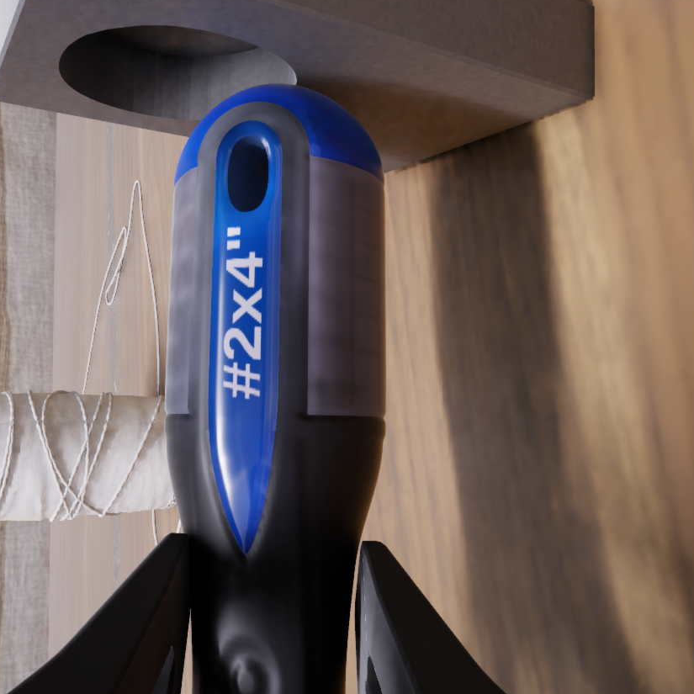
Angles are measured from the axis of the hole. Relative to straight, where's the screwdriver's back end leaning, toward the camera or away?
It's leaning toward the camera.
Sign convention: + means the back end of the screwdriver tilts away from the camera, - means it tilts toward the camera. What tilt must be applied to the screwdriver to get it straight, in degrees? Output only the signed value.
+6
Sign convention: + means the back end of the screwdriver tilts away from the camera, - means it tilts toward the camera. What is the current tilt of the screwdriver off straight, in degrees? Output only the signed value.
-6
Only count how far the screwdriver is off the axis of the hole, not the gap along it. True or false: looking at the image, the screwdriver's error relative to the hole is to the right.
True
